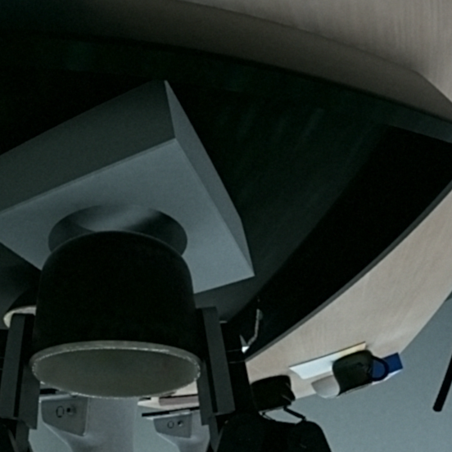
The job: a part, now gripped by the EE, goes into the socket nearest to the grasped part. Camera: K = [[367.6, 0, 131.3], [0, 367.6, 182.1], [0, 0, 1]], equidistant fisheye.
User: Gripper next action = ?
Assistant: Swing the part's rear end 6° away from the camera, pivoting on its leading end. Shift the part 0.8 mm right and 2.9 mm away from the camera. Then slide it straight in.
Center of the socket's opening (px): (117, 247)
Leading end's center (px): (116, 270)
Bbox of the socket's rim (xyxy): [48, 203, 187, 279]
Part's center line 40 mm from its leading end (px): (115, 367)
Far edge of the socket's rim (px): (118, 279)
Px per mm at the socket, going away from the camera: 1.3
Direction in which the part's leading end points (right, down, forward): [-0.01, -0.67, 0.74]
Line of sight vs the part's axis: 56°
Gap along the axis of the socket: 12.2 mm
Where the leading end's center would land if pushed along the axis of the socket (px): (115, 243)
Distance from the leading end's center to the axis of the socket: 3.0 mm
